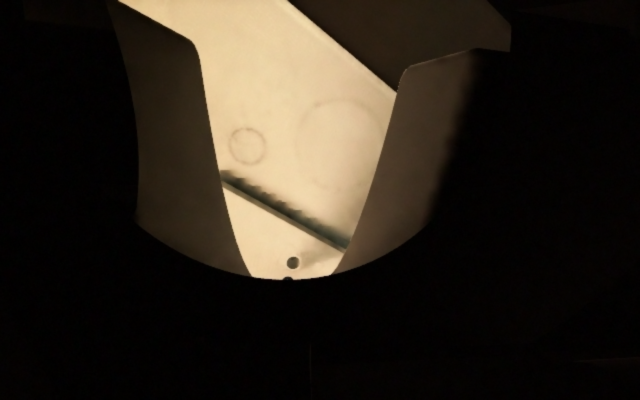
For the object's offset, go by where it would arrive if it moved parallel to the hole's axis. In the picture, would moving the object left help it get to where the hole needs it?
No
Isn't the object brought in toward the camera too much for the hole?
No
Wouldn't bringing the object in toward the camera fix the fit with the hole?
Yes
